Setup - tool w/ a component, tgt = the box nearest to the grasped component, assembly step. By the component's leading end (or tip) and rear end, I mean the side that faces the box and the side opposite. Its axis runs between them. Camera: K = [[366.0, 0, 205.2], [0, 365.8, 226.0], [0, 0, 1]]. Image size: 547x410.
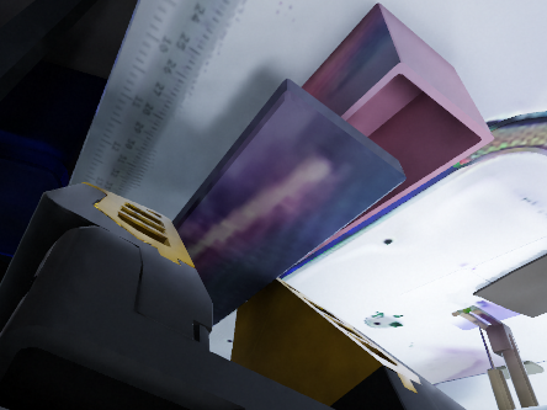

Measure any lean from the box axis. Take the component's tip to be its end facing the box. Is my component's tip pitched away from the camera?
Yes.
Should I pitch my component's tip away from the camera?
No.
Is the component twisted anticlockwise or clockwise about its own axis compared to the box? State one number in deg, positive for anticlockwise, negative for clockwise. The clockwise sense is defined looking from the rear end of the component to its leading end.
-0.2
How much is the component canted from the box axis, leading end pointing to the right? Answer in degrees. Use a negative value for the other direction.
-0.9
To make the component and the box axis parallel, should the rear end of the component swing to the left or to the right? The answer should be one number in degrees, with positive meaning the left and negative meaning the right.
0.9
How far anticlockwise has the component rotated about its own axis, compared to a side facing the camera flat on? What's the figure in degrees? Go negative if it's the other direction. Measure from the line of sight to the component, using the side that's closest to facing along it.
-28.3
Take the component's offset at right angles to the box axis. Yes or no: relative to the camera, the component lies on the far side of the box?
Yes
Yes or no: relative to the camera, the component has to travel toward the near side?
Yes
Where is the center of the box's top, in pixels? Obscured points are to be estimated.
[307, 210]
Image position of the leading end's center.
[230, 237]
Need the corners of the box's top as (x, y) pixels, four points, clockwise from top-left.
[190, 254], [401, 58], [498, 138], [259, 287]
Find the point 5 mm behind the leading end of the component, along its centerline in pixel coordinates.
[229, 248]
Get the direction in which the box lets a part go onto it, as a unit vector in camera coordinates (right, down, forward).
[0.16, -0.75, 0.64]
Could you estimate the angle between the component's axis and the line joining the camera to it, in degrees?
43.3°
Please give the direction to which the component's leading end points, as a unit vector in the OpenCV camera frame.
[0.15, -0.66, 0.74]
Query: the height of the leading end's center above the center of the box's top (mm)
9.7 mm
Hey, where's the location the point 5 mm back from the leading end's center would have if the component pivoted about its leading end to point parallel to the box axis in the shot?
[228, 249]
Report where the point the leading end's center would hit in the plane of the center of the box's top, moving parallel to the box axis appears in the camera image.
[234, 215]
